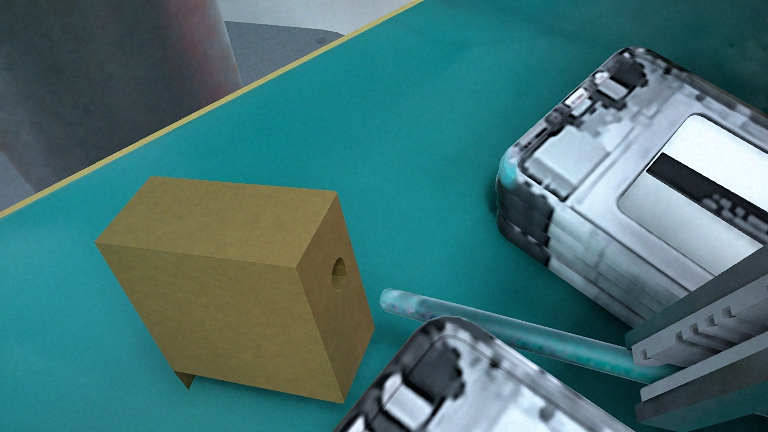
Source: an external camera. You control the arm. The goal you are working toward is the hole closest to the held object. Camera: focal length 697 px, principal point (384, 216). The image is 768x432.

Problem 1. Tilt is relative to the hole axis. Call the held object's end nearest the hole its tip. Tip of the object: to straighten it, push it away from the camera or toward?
Away
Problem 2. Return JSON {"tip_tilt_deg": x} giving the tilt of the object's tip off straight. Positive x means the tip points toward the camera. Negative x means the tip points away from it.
{"tip_tilt_deg": 3}
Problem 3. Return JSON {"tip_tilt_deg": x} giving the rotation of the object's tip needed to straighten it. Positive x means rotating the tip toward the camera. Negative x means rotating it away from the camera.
{"tip_tilt_deg": -3}
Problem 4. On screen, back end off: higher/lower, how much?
Lower, 7°
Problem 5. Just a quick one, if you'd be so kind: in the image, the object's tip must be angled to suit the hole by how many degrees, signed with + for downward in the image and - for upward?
+7°
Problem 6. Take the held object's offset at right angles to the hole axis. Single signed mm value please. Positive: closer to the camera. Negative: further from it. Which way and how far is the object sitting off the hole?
-8.7
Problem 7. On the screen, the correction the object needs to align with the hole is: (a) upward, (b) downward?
(a) upward
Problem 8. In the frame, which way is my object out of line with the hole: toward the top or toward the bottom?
bottom
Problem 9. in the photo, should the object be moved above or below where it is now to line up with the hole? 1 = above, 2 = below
1
